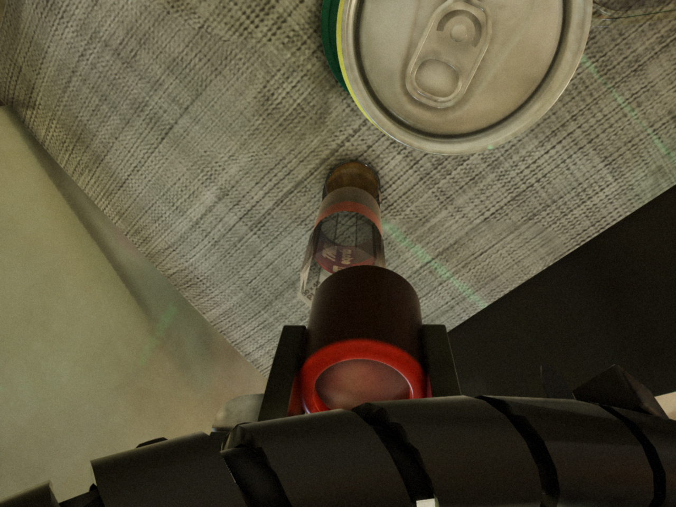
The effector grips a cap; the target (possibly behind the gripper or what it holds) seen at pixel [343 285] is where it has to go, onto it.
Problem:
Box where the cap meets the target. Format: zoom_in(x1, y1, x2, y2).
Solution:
zoom_in(280, 210, 510, 440)
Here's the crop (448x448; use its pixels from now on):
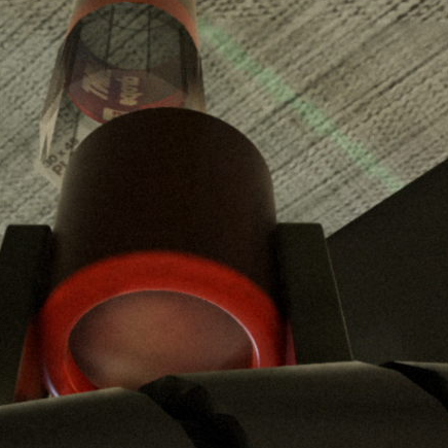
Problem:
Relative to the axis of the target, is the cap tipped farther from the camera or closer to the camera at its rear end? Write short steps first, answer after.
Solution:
If it were straight, the cap would be seen about 34° from end-on
It's seen about 37° from end-on
Its rear end leans 37 - 34 = 3° farther from the camera, so its leading end points closer to the camera
=> Farther
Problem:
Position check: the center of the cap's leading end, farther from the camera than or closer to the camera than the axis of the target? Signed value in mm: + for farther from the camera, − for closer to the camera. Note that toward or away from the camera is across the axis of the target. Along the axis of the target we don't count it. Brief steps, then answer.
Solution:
Leading end at [166, 197], target at [123, 146]
Gap along the axis ≈ 11.9 mm
Pushed straight on, it lands at [166, 163]
Its miss has a component of 15.7 px farther from the camera
Scale that way ≈ 4.46 px/mm
Offset = 15.7 / 4.46 = 3.5 mm
=> 3.5
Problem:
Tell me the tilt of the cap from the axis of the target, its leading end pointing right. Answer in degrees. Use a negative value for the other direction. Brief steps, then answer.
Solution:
Leading end at [166, 197]
30 mm back along its center line: [164, 319]
If it were straight, that would be at [168, 310]
The difference has a component of 3.1 px left
At about 6.65 px/mm, that's 3.1 / 6.65 = 0.5 mm
Its rear end leans asin(0.5 / 30) = 1° that way, so its leading end points right
=> 1
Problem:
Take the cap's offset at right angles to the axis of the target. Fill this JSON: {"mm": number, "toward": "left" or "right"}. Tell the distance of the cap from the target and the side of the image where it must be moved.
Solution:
{"mm": 8.4, "toward": "left"}
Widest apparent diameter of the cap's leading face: 212 px
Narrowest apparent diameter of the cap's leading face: 172 px
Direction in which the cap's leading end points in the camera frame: [0.06, -0.50, 0.87]
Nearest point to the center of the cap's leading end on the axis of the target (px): [121, 179]
